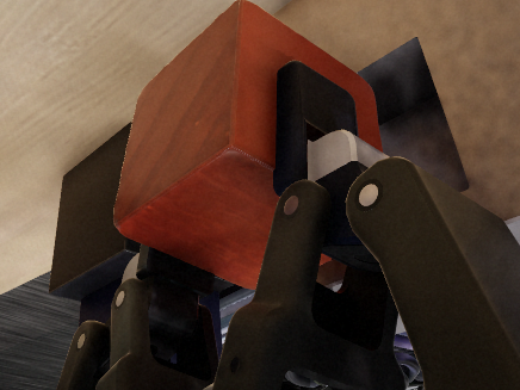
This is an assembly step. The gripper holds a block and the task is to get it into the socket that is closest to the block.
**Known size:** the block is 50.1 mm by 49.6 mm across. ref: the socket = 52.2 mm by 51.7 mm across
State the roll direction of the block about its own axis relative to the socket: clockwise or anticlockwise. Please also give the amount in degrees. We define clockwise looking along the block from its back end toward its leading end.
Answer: Clockwise, 1°

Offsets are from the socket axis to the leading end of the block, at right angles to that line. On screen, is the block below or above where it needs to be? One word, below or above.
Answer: below

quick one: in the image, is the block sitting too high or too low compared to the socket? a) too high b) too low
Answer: b

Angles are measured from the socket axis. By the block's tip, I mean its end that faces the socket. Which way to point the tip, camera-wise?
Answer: Away from the camera.

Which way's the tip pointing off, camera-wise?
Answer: Toward the camera.
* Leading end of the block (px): (315, 189)
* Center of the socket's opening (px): (360, 146)
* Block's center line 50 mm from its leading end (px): (176, 113)
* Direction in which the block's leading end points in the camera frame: [0.80, 0.45, 0.40]
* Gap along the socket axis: 7 mm
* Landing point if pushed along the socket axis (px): (330, 197)
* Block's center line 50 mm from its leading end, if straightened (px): (186, 125)
